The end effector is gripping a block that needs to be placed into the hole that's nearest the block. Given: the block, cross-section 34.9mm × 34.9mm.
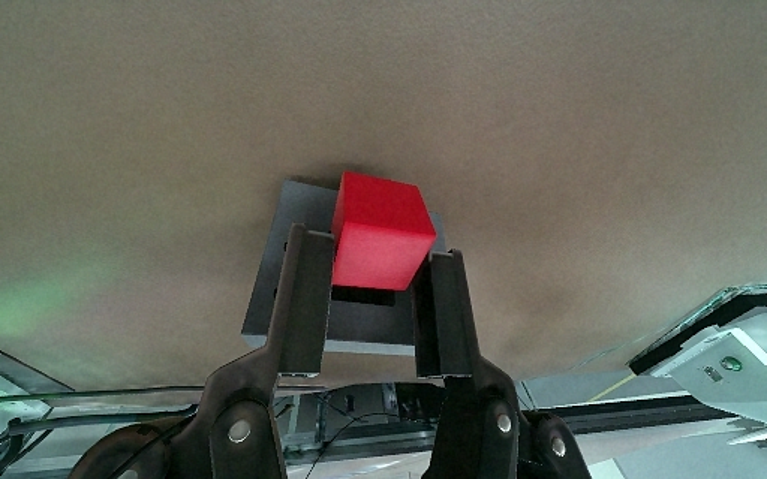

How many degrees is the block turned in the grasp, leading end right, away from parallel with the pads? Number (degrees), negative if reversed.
0
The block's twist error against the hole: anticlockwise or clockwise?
The twist error is anticlockwise.
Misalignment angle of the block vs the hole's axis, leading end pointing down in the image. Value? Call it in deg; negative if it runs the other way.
17
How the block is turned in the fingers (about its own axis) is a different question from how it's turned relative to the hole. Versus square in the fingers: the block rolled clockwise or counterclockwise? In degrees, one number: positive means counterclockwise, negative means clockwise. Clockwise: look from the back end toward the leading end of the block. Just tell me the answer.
2
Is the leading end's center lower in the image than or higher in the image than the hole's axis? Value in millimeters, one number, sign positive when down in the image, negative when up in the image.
0.4
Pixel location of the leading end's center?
[365, 259]
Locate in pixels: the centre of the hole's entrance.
[360, 267]
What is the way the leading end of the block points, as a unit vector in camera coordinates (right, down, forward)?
[-0.29, 0.72, 0.64]
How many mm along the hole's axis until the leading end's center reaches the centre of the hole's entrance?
10.7 mm
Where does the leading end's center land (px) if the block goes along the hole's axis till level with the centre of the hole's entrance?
[360, 267]
